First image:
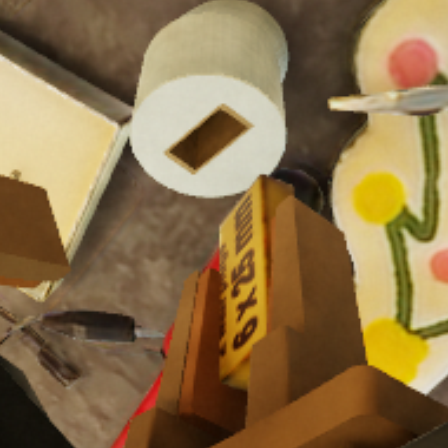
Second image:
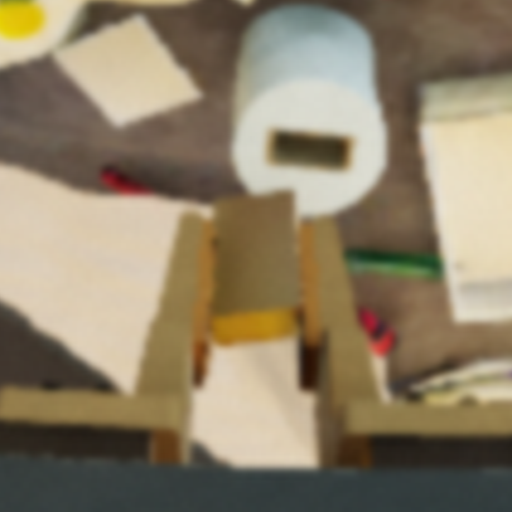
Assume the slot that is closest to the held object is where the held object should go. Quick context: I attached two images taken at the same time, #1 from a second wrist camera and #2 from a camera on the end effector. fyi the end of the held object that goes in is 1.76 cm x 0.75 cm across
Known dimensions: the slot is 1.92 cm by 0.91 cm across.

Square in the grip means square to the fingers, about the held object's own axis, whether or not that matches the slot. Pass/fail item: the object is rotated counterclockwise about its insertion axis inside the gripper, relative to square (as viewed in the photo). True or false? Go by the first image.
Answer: True
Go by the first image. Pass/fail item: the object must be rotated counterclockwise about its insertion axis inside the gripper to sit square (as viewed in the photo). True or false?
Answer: False
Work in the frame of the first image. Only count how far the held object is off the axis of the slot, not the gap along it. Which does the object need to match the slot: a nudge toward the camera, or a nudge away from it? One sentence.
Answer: It needs a nudge away from the camera.
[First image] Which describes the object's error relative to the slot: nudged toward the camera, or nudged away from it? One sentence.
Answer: It's nudged toward the camera.
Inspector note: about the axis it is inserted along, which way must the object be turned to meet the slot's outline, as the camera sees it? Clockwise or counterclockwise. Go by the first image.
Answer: clockwise
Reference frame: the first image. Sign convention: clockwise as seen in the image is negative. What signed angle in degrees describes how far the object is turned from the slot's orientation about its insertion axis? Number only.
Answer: 14
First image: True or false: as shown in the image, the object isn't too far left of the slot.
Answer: True
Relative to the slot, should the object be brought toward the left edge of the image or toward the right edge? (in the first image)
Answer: It should be brought toward the left edge.
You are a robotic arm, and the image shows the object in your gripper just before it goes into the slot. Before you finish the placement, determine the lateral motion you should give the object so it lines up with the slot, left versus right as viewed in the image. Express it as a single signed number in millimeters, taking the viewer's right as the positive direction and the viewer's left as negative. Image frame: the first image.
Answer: -10.8 mm
